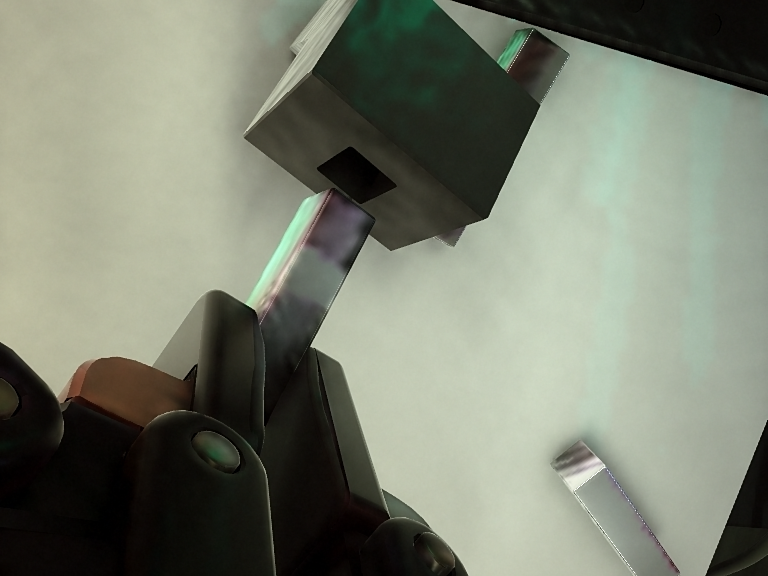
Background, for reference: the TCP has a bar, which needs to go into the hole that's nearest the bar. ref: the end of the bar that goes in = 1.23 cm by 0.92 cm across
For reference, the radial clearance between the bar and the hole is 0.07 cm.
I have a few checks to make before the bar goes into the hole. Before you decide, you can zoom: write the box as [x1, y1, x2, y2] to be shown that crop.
[180, 40, 520, 380]
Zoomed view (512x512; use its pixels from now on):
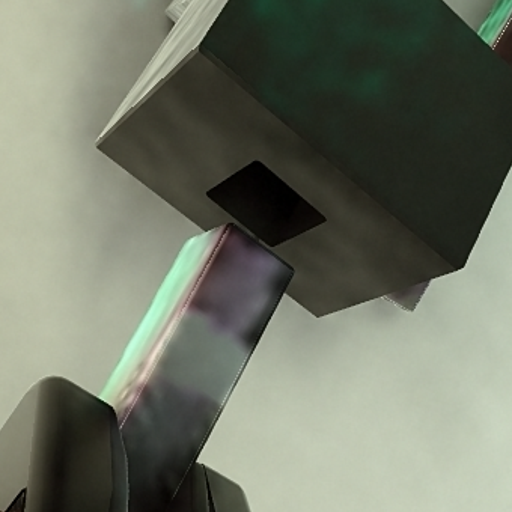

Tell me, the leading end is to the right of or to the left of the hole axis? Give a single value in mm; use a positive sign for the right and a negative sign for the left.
0.3

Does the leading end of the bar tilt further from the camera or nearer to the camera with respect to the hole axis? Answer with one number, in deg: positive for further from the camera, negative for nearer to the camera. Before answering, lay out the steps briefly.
Leading end at [241, 253]
20 mm back along its center line: [153, 412]
If it were straight, that would be at [152, 407]
The difference has a component of 5.7 px further from the camera
At about 2.8 px/mm, that's 5.7 / 2.8 = 2.0 mm
Its back end leans asin(2.0 / 20) = 6° that way, so its leading end points nearer to the camera
So: -6

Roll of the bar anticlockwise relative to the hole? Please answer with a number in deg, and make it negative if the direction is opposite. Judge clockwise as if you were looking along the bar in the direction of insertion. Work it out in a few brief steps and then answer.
Across its leading end, its midline runs from [207, 228] to [273, 276]
Matched to the hole, that would run from [207, 229] to [274, 276]
So it's rolled about 1° clockwise
So: -1

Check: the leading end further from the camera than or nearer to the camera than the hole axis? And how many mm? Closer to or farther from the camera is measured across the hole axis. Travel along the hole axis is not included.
Nearer, 3.9 mm

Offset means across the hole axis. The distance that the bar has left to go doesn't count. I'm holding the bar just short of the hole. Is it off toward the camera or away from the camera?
It's off toward the camera.

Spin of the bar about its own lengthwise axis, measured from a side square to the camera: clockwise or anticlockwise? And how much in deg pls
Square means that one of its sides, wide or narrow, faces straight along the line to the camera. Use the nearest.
Clockwise, 17 degrees
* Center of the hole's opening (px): [264, 206]
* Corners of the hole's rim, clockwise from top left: [203, 194], [256, 158], [330, 219], [271, 248]
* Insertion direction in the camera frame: [0.42, -0.82, 0.38]
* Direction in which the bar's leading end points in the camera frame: [0.43, -0.86, 0.28]
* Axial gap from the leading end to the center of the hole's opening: 8.6 mm
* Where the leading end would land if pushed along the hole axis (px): [275, 192]
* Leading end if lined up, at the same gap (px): [230, 265]
